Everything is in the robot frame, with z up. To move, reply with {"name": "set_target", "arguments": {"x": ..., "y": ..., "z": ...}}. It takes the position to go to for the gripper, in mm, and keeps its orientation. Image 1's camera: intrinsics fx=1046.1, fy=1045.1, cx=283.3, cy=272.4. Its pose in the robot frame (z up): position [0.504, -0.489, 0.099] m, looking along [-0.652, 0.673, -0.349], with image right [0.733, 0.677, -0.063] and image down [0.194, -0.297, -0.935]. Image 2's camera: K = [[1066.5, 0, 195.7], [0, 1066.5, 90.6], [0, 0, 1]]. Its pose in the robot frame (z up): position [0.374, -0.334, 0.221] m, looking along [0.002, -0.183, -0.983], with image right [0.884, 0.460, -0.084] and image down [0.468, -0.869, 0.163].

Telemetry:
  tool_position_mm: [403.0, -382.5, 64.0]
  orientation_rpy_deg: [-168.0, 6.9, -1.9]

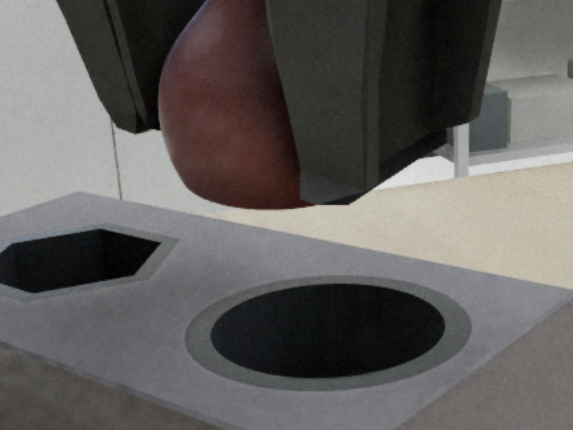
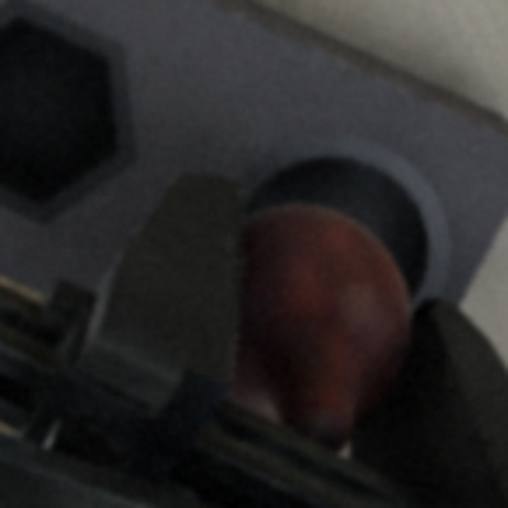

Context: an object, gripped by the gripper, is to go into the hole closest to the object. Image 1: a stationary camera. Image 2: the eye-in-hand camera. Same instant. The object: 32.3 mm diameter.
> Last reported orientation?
[-168.0, 6.9, -1.9]
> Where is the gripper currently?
[403.0, -382.5, 64.0]
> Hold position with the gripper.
{"name": "set_target", "arguments": {"x": 403.0, "y": -382.5, "z": 64.0}}
